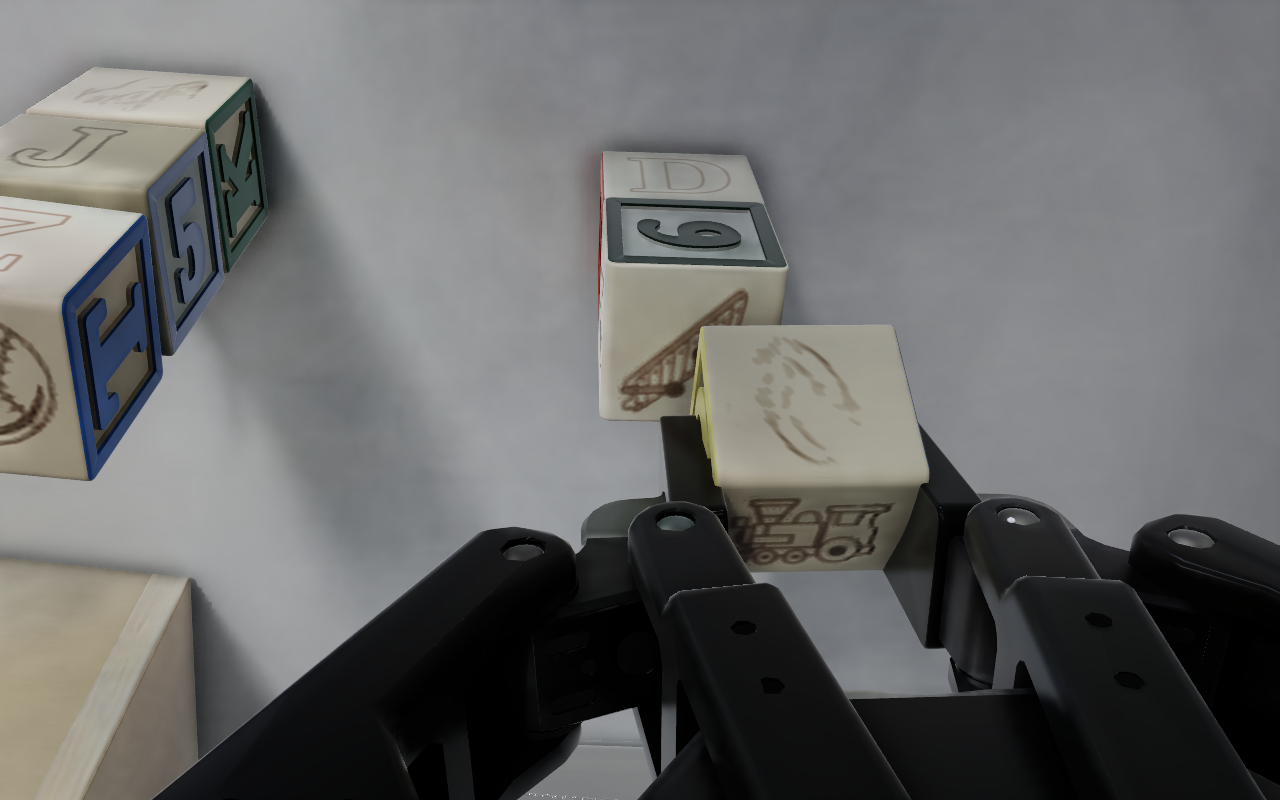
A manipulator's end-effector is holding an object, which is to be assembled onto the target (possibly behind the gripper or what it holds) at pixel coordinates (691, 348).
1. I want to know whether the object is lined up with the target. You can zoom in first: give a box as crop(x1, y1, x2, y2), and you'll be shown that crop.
crop(410, 0, 1100, 690)
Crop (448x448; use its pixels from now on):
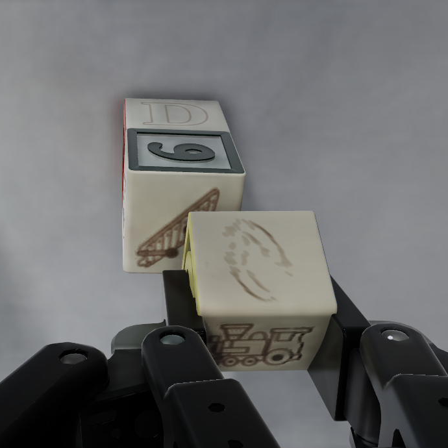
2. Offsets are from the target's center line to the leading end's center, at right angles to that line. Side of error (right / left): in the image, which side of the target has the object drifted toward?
Right
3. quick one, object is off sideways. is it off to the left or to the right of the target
to the right
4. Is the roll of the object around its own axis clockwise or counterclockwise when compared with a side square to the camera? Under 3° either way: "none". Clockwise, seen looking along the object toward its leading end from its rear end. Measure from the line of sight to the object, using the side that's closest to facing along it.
Clockwise
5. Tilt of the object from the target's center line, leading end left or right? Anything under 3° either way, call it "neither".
Right
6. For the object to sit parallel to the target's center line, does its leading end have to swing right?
No
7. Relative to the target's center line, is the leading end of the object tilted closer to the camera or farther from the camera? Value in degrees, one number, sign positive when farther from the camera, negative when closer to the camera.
-20.1
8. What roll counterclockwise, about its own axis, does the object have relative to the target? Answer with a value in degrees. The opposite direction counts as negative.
2.1
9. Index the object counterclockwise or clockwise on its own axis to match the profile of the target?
Clockwise
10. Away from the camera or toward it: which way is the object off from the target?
away
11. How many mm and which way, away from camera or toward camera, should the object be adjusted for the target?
5.5 mm toward the camera.
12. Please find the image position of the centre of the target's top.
(182,226)
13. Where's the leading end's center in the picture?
(242,244)
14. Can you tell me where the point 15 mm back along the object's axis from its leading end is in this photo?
(250,293)
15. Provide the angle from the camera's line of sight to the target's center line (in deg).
29.9
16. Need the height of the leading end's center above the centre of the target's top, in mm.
7.0
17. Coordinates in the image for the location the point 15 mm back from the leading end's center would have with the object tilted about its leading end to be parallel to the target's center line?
(253,277)
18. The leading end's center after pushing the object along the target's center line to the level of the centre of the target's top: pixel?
(238,231)
